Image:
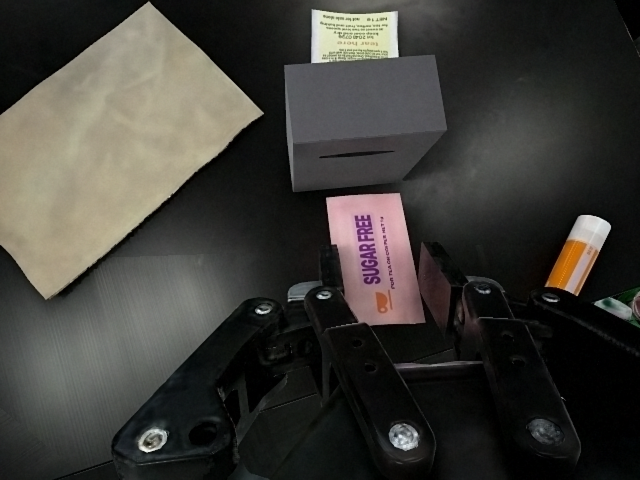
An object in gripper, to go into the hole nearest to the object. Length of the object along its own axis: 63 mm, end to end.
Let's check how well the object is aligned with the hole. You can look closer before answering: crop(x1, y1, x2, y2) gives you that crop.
crop(210, 80, 490, 360)
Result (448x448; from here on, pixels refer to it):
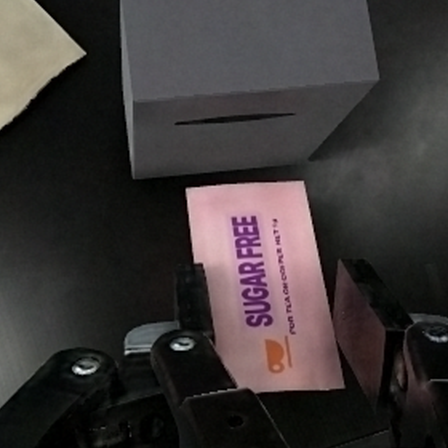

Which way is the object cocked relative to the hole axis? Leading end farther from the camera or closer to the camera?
Farther

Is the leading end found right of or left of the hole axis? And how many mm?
Left, 0.7 mm

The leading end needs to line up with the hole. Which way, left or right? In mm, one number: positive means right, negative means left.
0.7

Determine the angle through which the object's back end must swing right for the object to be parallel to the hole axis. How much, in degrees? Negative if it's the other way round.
-1
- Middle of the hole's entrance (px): [238, 118]
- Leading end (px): [245, 183]
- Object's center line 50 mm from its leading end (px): [269, 346]
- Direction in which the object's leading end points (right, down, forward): [-0.08, -0.89, 0.44]
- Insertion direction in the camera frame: [-0.12, -0.98, 0.14]

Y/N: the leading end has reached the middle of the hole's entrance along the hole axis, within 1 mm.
No
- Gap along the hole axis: 19.8 mm
